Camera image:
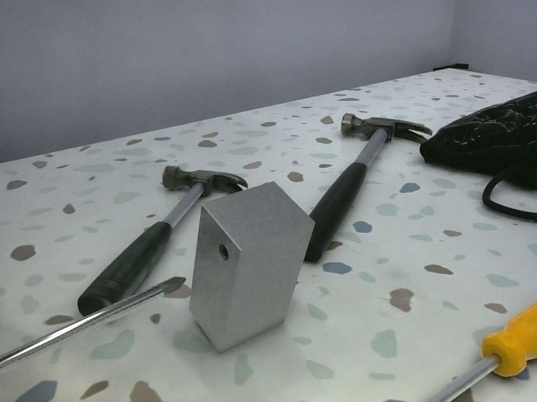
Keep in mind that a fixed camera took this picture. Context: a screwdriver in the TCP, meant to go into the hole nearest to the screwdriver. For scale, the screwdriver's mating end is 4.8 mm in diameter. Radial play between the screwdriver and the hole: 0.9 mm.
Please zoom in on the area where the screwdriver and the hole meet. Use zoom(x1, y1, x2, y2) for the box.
zoom(80, 190, 230, 340)
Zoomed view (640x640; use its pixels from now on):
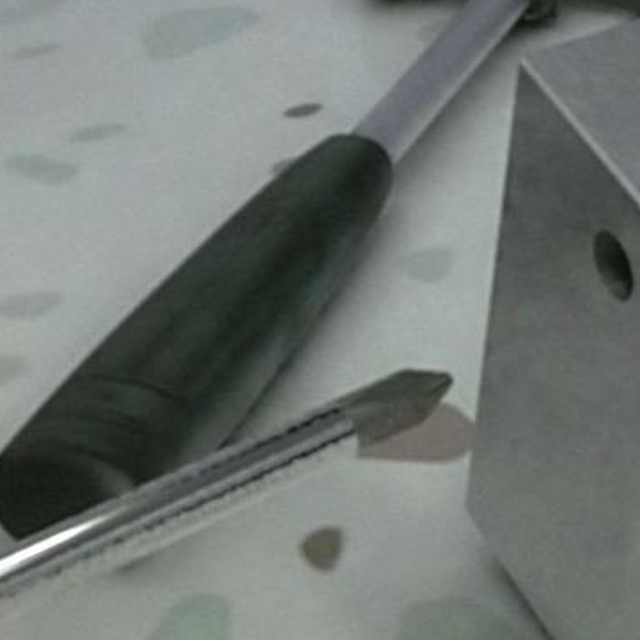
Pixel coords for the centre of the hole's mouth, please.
(613, 265)
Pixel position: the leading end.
(449, 378)
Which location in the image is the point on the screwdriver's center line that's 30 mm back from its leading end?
(116, 532)
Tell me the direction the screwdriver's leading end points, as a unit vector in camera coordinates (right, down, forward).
[0.73, -0.29, 0.61]
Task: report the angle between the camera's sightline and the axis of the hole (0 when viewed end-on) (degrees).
64°
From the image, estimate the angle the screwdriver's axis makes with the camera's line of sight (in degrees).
64°
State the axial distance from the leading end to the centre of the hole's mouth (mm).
16.9 mm
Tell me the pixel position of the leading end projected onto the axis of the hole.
(440, 330)
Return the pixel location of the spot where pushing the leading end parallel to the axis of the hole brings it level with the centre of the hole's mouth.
(621, 311)
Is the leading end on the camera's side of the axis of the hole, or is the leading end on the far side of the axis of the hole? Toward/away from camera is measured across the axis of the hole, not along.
far side
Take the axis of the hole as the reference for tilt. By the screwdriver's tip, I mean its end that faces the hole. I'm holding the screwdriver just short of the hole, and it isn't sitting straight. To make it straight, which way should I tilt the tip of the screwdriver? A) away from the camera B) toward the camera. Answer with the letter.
B
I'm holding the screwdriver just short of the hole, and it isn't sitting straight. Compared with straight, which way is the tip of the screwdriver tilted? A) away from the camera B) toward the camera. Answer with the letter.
A
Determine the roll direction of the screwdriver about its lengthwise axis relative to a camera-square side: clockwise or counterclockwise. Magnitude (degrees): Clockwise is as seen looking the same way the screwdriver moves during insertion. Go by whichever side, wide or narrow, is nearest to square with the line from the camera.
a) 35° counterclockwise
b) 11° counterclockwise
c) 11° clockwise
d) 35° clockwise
a
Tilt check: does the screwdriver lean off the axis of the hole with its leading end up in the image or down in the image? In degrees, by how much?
up, 3°
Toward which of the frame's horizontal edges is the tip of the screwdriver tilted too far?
Toward the top edge
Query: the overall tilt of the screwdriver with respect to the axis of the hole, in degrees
6°
